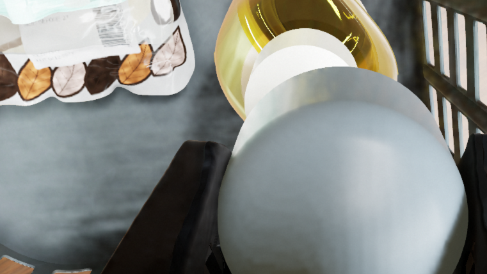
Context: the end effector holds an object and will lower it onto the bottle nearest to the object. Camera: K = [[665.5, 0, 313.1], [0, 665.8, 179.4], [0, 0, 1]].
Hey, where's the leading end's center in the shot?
x=339, y=172

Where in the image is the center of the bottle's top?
x=303, y=105

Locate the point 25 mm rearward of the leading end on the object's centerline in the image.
x=342, y=241

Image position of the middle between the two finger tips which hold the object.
x=340, y=164

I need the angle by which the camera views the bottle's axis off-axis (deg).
15°

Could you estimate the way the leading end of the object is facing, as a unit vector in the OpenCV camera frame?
[0.02, -0.36, 0.93]

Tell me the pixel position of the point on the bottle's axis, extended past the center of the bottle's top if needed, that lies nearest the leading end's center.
x=294, y=187

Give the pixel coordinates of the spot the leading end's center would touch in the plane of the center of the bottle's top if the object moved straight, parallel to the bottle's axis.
x=334, y=94

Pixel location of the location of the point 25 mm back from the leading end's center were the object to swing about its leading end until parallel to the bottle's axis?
x=344, y=242

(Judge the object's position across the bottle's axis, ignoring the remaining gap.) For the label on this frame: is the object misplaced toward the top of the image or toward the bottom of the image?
Top

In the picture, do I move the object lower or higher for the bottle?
Move it lower in the picture.

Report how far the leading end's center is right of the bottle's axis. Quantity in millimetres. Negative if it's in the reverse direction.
7

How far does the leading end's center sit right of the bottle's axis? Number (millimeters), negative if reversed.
7

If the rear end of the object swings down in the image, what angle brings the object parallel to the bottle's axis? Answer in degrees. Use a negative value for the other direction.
0

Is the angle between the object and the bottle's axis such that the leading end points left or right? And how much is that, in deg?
right, 1°

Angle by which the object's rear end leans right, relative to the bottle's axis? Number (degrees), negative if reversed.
-1

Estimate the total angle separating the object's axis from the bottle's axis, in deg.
1°
